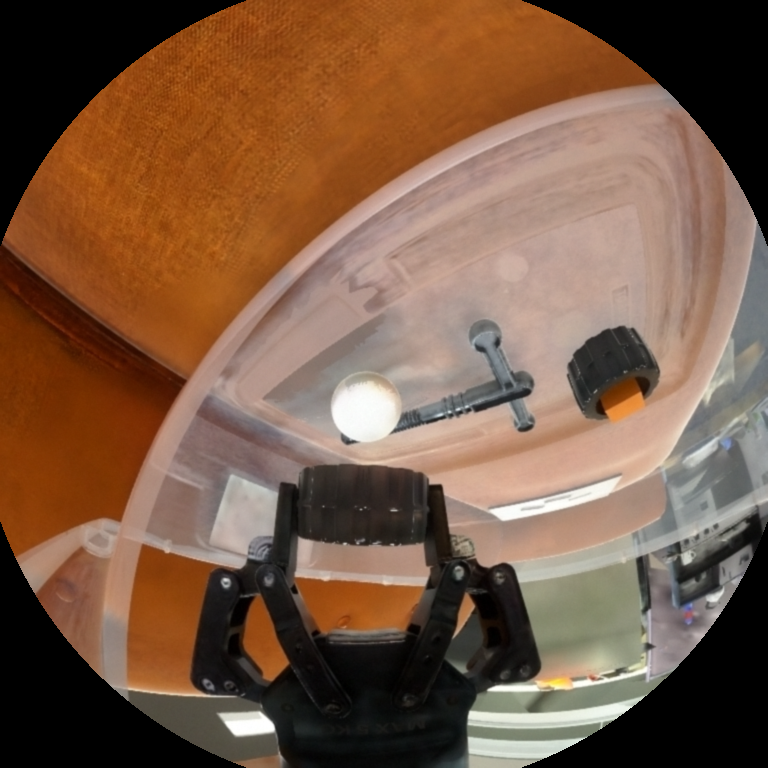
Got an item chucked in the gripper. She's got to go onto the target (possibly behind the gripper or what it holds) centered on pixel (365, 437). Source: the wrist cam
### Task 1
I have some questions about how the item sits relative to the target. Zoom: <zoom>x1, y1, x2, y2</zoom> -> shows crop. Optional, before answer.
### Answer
<zoom>240, 370, 470, 600</zoom>
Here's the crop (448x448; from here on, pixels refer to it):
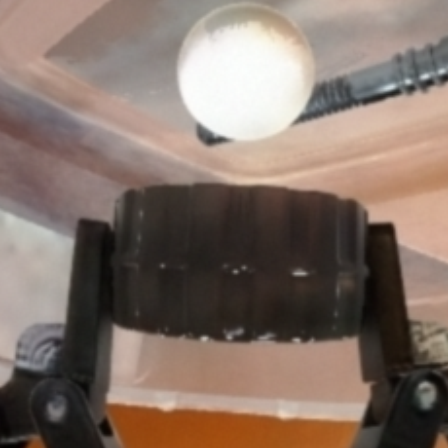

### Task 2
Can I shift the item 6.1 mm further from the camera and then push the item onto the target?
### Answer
Not yet. That move goes the wrong way. Tilt the item's back end 8.5° nearer to the camera, pivoting on its leading end. Move the item 6.1 mm nearer to the camera. Then slide it straight on.

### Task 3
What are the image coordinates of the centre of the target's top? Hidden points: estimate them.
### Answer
(244, 132)

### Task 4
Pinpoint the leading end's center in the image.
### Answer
(241, 208)

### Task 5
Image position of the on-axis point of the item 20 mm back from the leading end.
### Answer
(238, 288)

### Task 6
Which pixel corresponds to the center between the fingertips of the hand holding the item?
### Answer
(235, 222)

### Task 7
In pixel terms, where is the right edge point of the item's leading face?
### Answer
(364, 211)

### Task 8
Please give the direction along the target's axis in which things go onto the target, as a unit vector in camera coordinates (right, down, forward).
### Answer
[0.00, -0.79, 0.61]

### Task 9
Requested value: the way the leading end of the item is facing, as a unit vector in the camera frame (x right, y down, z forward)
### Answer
[0.02, -0.87, 0.49]

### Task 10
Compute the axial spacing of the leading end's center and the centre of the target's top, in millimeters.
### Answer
18.1

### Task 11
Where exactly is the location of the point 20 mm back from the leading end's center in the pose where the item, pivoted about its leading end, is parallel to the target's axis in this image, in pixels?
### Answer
(239, 287)

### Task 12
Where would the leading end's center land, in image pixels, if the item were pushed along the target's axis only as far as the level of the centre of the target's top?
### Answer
(243, 142)
